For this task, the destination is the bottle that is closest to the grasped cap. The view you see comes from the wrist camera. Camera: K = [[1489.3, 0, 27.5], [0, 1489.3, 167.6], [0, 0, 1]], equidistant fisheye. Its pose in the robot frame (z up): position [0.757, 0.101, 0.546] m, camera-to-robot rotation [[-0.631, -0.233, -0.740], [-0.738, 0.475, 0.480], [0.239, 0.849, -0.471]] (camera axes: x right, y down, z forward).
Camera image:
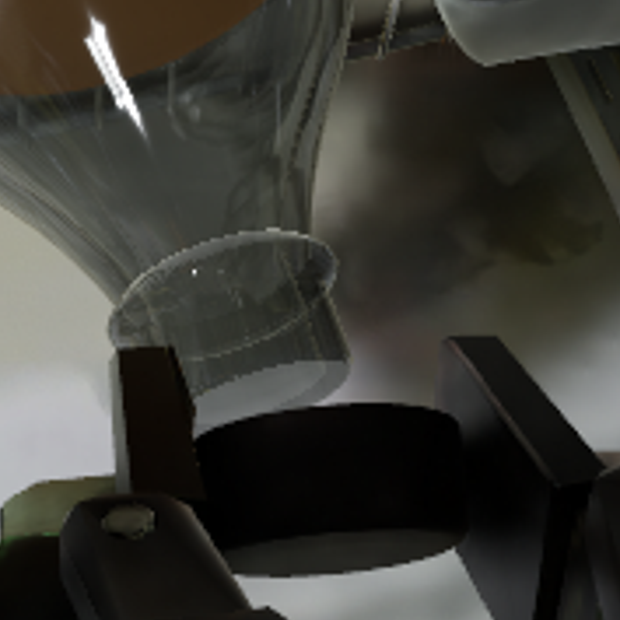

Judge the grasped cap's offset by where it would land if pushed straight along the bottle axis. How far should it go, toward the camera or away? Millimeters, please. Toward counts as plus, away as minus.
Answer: -11.2 mm

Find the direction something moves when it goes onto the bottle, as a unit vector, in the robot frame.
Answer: [0.00, 0.00, -1.00]

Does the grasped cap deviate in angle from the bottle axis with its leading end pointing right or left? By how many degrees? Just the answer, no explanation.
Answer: 13° right

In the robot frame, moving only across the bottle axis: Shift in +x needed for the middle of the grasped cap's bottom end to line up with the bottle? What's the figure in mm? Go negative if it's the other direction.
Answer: -7.6

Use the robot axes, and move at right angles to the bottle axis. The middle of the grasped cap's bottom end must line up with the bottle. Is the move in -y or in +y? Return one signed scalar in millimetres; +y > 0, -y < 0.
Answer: 10.1

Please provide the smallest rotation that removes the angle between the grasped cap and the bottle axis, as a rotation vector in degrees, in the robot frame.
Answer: [12, -5, 0]
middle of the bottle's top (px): [256, 403]
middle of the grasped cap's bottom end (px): [322, 440]
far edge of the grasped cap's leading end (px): [330, 470]
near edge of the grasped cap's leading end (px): [313, 404]
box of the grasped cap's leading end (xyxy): [184, 401, 459, 473]
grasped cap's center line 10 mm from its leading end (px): [329, 530]
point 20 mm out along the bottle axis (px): [307, 561]

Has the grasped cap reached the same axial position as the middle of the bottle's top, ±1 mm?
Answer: no
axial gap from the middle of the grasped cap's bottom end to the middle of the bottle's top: 9.8 mm
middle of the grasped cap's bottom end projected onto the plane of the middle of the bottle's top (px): [295, 359]
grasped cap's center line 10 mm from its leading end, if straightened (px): [350, 525]
